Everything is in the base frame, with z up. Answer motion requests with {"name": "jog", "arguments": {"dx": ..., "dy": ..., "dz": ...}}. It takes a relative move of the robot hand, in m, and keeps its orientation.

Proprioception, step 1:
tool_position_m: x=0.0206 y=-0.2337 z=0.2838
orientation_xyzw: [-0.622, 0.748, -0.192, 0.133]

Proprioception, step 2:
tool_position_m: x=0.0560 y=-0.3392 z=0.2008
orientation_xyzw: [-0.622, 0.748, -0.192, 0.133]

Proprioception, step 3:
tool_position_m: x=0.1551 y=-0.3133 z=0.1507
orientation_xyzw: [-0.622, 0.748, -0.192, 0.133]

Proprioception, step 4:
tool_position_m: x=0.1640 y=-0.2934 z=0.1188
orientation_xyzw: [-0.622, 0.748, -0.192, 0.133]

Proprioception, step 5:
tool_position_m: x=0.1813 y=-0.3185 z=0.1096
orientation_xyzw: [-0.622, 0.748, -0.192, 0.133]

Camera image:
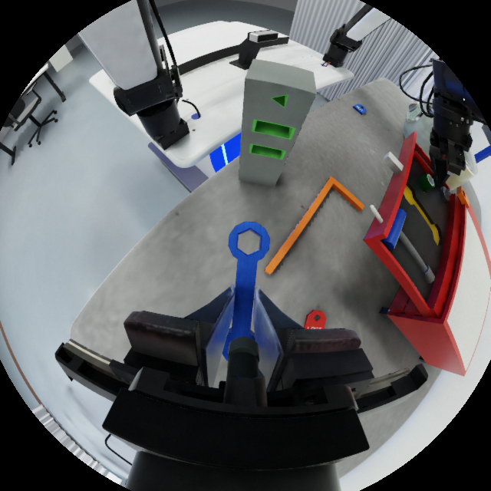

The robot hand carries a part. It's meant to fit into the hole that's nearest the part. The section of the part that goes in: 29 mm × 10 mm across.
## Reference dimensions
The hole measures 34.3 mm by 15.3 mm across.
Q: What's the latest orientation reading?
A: [-0.622, 0.748, -0.192, 0.133]
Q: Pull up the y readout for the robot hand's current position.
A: -0.3185 m
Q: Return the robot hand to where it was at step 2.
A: {"name": "jog", "arguments": {"dx": -0.1253, "dy": -0.0207, "dz": 0.0912}}
